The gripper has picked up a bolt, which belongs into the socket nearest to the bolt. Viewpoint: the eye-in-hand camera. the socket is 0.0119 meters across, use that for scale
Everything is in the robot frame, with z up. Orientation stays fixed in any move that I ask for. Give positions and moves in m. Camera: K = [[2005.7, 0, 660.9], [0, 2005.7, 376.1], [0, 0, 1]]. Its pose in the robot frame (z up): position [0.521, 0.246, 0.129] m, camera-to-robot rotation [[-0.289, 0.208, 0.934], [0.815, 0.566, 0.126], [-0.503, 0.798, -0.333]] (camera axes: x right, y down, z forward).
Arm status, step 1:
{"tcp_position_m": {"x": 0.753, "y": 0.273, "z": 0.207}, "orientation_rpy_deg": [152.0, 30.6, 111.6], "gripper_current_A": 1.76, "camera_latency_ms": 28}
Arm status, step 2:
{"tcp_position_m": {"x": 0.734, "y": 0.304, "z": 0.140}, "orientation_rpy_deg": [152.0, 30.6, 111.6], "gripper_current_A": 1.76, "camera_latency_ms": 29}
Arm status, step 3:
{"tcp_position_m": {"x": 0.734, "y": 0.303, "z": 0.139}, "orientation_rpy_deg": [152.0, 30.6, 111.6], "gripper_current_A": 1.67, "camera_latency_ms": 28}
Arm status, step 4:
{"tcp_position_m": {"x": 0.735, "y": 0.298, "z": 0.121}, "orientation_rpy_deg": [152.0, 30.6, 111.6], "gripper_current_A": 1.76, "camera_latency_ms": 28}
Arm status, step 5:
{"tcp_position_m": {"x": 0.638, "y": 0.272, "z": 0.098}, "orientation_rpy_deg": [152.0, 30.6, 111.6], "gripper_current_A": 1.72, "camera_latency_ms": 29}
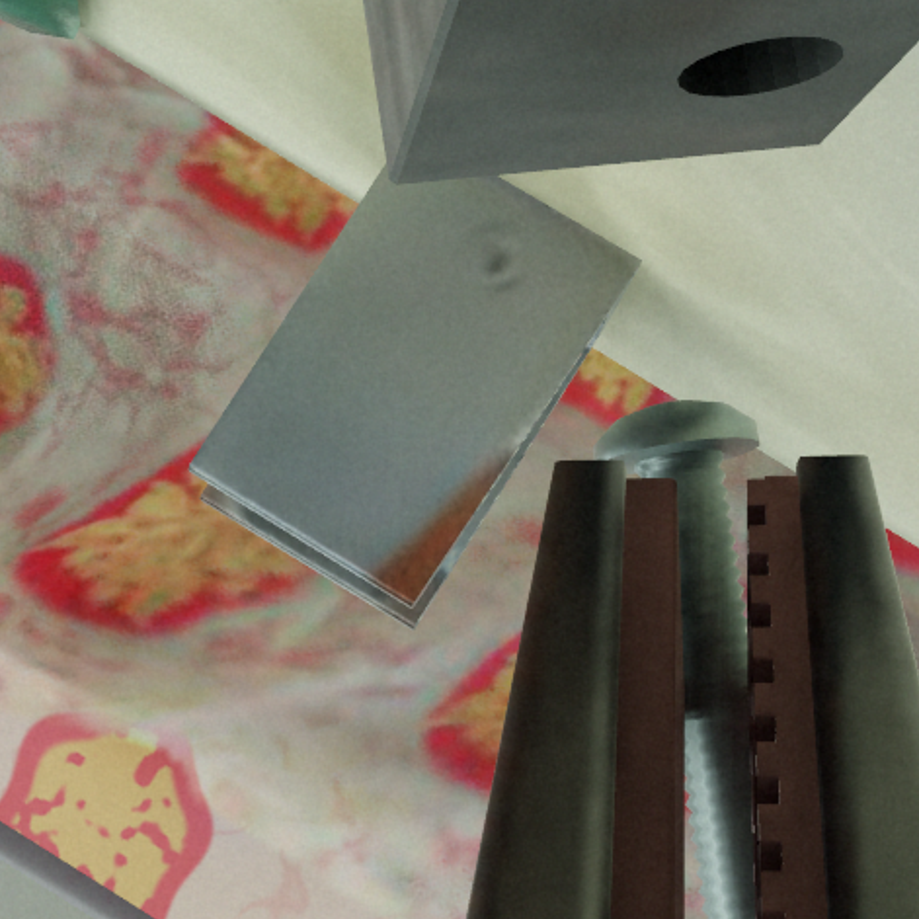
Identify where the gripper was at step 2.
{"x": 0.734, "y": 0.304, "z": 0.140}

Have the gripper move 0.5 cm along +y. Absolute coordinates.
{"x": 0.638, "y": 0.277, "z": 0.098}

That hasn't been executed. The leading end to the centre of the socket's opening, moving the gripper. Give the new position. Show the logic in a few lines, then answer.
Now at {"x": 0.638, "y": 0.272, "z": 0.098}
Move by {"x": 0.000, "y": -0.007, "z": -0.025}
x: 0.638 + 0.000 = 0.638
y: 0.272 - 0.007 = 0.265
z: 0.098 - 0.025 = 0.073
Answer: {"x": 0.638, "y": 0.265, "z": 0.073}
